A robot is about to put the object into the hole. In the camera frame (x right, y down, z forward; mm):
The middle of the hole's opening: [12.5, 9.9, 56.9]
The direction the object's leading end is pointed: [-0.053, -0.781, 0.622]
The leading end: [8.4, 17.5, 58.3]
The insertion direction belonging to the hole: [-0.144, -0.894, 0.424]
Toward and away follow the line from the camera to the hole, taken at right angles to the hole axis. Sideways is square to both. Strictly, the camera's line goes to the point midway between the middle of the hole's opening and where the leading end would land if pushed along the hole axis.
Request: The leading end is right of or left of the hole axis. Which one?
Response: left

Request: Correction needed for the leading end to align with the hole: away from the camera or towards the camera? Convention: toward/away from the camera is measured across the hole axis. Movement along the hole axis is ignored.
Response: towards

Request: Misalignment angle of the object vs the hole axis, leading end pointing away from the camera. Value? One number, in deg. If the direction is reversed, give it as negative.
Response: 14

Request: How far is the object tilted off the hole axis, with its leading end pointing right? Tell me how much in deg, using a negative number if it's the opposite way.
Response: 2
